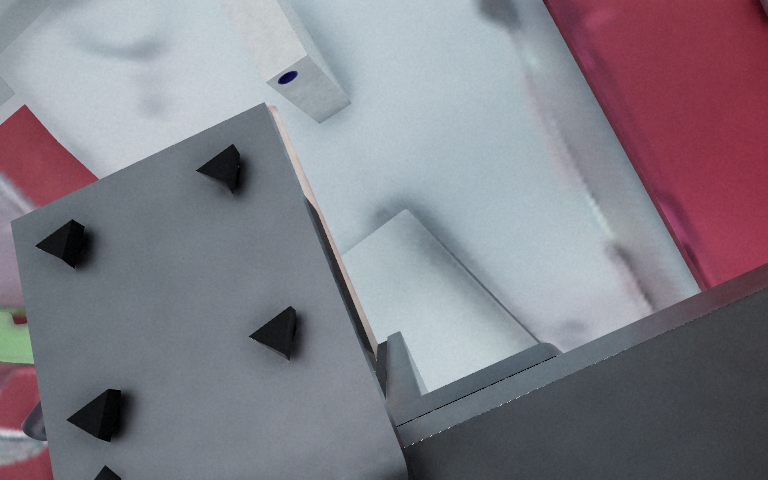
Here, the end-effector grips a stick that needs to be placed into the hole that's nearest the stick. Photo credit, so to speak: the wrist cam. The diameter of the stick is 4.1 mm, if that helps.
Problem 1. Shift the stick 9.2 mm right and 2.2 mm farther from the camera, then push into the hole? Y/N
No. Tilt the stick's rear end 5° right and 6° farther from the camera, pivoting on its leading end. Then make that move, and push it straight in.
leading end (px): (269, 108)
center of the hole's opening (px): (287, 77)
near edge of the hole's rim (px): (286, 74)
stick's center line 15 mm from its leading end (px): (288, 152)
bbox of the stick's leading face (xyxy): [262, 104, 276, 112]
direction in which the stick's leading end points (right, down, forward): [-0.40, -0.89, 0.21]
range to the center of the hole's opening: 17.8 cm
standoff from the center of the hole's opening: 6.5 mm
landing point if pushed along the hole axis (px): (258, 89)
